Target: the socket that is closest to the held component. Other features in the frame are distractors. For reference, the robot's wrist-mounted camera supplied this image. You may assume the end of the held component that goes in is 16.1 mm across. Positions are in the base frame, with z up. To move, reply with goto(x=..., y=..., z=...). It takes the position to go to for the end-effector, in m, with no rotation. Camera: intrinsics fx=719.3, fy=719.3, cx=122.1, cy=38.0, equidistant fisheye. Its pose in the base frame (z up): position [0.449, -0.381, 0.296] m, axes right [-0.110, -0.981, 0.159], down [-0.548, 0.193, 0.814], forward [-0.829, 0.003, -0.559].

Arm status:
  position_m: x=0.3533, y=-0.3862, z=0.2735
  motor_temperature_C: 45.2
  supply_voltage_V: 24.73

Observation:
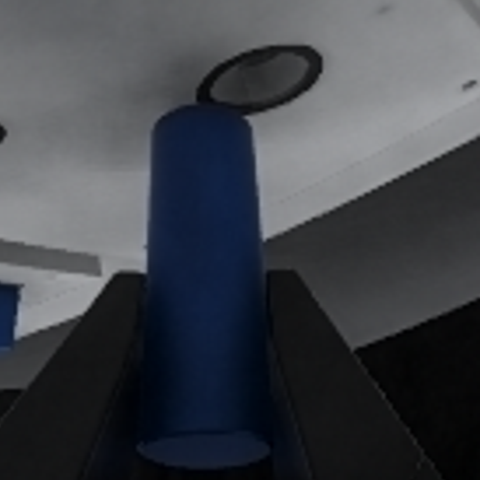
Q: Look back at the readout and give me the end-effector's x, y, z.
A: x=0.3533, y=-0.3862, z=0.2735
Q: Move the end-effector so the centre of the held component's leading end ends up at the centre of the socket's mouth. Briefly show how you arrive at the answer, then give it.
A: Now at x=0.3533, y=-0.3862, z=0.2735
Move by x=-0.0022, y=-0.0119, z=-0.0084
x: 0.3533 - 0.0022 = 0.3511
y: -0.3862 - 0.0119 = -0.3981
z: 0.2735 - 0.0084 = 0.2651
Answer: goto(x=0.3511, y=-0.3981, z=0.2651)
